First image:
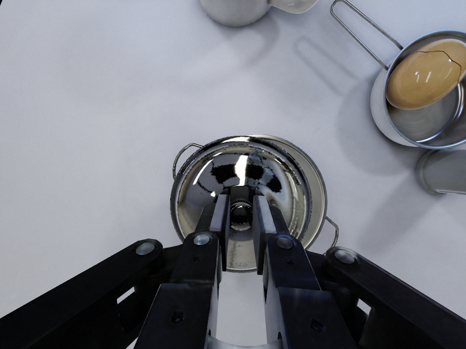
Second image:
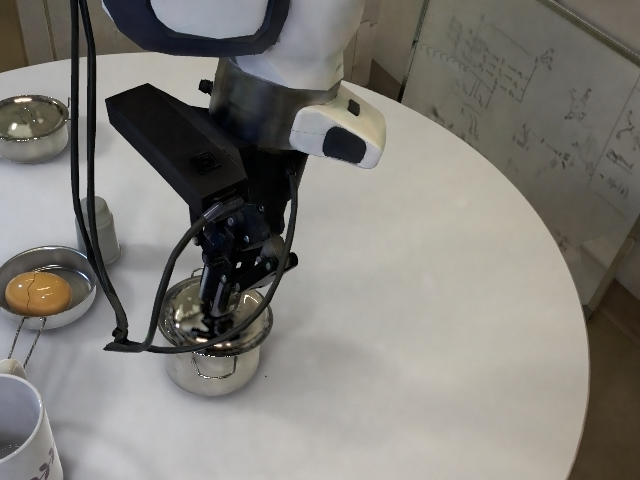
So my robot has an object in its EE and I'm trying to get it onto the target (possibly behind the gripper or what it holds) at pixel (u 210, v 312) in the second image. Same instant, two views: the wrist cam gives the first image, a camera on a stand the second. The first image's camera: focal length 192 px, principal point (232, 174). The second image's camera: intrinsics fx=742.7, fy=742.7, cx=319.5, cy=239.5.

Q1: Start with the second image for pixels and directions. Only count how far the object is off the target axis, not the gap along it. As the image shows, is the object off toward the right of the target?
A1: Yes
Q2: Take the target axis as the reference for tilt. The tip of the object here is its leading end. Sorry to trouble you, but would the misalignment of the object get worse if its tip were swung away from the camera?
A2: No
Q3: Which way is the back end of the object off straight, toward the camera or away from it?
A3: Away from the camera, by 2°.
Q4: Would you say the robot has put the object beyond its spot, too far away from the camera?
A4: No
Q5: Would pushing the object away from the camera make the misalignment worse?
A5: No
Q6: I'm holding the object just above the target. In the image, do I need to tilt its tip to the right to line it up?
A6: Yes
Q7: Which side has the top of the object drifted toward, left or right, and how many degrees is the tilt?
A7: Right, 3°
